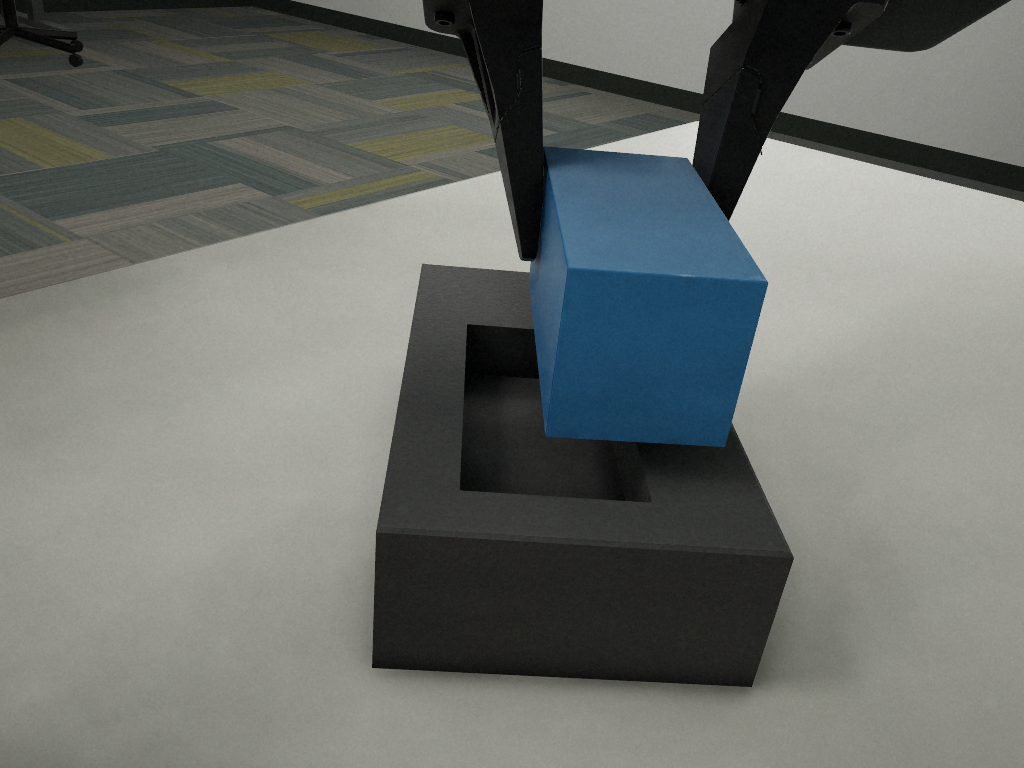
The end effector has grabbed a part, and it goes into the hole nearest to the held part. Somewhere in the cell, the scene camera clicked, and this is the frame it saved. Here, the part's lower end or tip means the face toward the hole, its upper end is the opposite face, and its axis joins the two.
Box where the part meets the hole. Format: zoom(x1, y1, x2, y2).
zoom(400, 90, 930, 620)
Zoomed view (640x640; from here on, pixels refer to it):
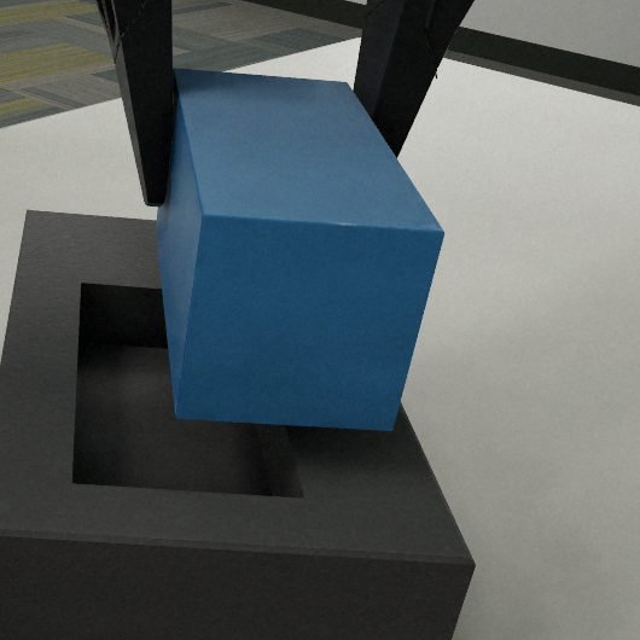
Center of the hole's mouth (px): (175,374)
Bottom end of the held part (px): (256,316)
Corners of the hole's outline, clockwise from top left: (81,282), (249,295), (304,498), (72,483)
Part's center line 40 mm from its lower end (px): (287,136)
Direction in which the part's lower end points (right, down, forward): [-0.09, 0.85, 0.52]
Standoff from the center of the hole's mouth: 11.0 mm
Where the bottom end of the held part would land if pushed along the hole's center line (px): (249,361)
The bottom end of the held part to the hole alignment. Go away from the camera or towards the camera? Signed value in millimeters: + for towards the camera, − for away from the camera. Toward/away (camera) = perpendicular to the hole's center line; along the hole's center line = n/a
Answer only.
+10.4
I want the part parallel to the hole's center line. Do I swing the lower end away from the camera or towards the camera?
Towards
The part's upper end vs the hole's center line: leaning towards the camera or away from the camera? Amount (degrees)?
Towards, 2°
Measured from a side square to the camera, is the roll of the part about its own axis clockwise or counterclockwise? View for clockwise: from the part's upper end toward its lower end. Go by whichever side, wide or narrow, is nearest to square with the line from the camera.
Counterclockwise
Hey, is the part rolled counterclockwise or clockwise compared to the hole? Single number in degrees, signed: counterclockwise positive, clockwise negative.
0
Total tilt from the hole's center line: 2°
